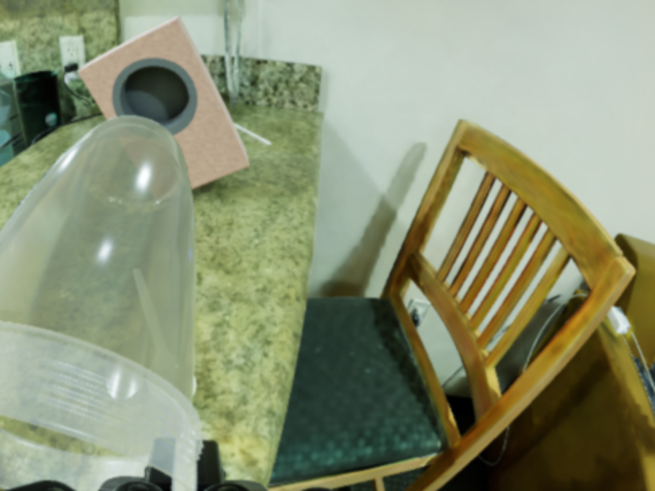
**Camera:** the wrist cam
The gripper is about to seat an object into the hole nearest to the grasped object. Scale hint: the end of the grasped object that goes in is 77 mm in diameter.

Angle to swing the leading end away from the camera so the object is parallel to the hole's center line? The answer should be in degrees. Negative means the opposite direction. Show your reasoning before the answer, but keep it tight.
Leading end at [133, 161]
50 mm back along its center line: [117, 208]
If it were straight, that would be at [119, 202]
The difference has a component of 6.4 px further from the camera
At about 1.58 px/mm, that's 6.4 / 1.58 = 4.1 mm
Its back end leans asin(4.1 / 50) = 5° that way, so its leading end points nearer to the camera
So: +5

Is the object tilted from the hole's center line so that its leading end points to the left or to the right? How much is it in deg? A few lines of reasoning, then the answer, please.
Leading end at [133, 161]
50 mm back along its center line: [117, 208]
If it were straight, that would be at [119, 202]
The difference has a component of 0.1 px to the left
At about 1.89 px/mm, that's 0.1 / 1.89 = 0.1 mm
Its back end leans asin(0.1 / 50) = 0° that way
So: 0°

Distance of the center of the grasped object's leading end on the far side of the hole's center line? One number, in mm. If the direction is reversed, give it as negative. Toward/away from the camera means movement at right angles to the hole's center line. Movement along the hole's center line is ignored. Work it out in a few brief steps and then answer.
Leading end at [133, 161], hole at [154, 99]
Gap along the axis ≈ 214.7 mm
Pushed straight in, it lands at [162, 79]
Its miss has a component of 21.6 px nearer to the camera
Scale that way ≈ 0.85 px/mm
Offset = 21.6 / 0.85 = 25.4 mm
So: -25.4

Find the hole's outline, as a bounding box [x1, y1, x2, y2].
[120, 66, 189, 131]

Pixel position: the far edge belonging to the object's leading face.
[119, 200]

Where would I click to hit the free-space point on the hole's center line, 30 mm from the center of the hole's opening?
[151, 107]

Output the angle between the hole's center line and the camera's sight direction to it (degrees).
18

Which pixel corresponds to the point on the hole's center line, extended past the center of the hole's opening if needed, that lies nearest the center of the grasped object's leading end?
[120, 193]
